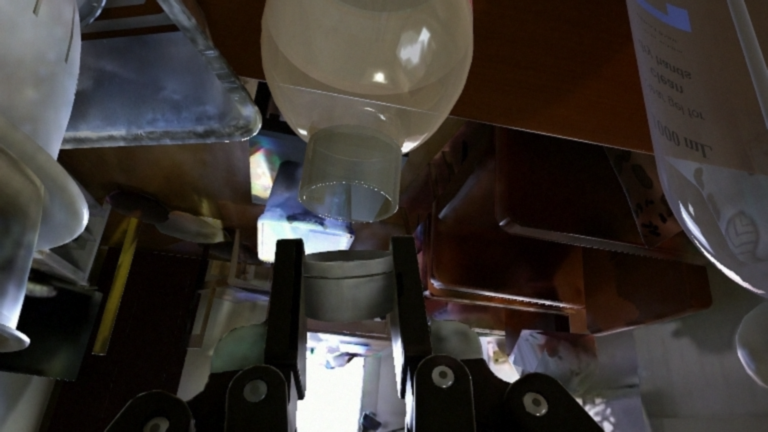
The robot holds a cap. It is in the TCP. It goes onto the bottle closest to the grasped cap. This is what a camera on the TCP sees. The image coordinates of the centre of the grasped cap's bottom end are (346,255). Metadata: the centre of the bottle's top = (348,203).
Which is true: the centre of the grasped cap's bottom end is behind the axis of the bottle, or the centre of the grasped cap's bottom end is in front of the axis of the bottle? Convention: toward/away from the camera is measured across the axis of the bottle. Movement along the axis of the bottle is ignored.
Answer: Behind
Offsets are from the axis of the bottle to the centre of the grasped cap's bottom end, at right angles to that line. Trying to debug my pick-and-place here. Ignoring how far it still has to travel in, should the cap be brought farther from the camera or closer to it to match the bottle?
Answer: Closer
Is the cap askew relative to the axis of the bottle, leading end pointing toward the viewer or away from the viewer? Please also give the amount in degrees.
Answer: Toward, 26.3 degrees
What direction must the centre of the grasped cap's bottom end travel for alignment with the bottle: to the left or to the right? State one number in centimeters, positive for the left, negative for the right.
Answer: +0.11
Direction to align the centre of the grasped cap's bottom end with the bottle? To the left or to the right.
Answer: Left
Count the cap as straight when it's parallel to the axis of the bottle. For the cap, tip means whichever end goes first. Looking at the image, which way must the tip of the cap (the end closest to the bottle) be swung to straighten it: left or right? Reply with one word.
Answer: right
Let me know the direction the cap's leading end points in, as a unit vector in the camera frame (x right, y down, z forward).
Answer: [-0.04, -1.00, -0.05]
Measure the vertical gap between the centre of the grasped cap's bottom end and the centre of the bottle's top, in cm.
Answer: 1.04 cm
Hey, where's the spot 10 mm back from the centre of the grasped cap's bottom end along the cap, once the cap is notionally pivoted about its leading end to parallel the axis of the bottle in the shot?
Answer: (342,290)
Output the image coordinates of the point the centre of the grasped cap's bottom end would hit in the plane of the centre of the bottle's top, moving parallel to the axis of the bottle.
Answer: (350,220)
